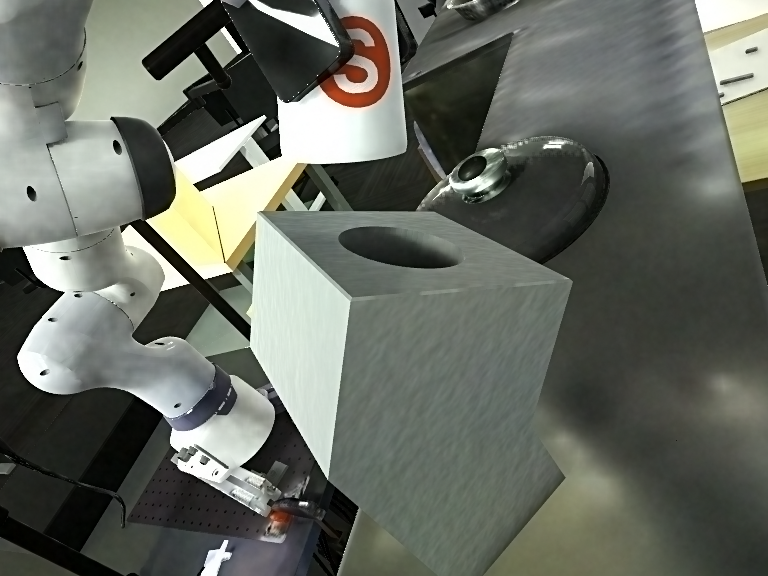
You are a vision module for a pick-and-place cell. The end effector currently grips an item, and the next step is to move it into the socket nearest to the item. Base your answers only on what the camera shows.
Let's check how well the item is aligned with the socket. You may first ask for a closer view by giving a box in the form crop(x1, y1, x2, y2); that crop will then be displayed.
crop(160, 0, 570, 410)
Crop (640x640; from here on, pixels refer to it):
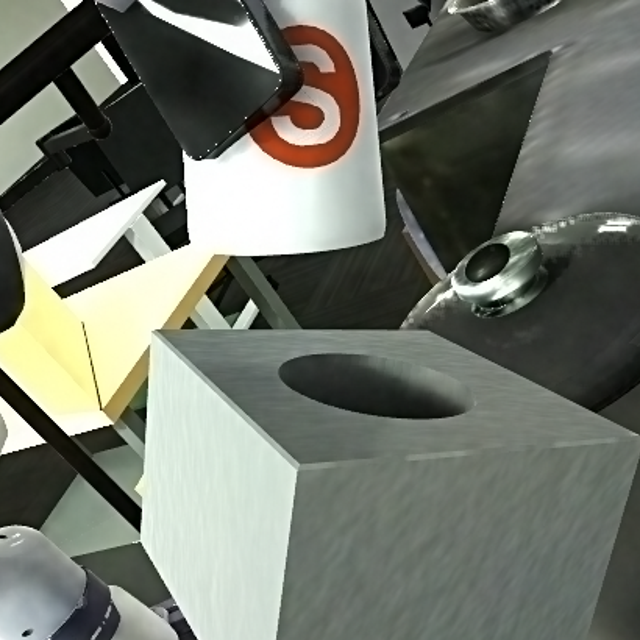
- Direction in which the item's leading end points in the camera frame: [0.05, 0.93, 0.37]
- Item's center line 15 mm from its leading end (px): (282, 153)
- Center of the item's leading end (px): (289, 241)
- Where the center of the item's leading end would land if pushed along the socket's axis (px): (276, 354)
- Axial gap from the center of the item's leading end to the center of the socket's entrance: 21.2 mm
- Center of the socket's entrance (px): (377, 383)
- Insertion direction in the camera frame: [-0.14, 0.92, 0.37]
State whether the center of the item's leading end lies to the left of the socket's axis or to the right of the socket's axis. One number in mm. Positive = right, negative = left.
-19.3
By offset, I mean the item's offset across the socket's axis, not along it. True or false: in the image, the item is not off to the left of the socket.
False
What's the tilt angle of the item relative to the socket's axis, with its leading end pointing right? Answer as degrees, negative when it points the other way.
+11
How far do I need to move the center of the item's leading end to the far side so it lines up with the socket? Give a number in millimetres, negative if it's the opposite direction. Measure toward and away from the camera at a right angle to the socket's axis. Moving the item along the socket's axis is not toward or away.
-9.7
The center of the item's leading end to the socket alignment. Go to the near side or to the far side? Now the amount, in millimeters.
9.7 mm to the near side
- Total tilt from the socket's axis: 11 degrees
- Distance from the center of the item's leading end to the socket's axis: 21.6 mm
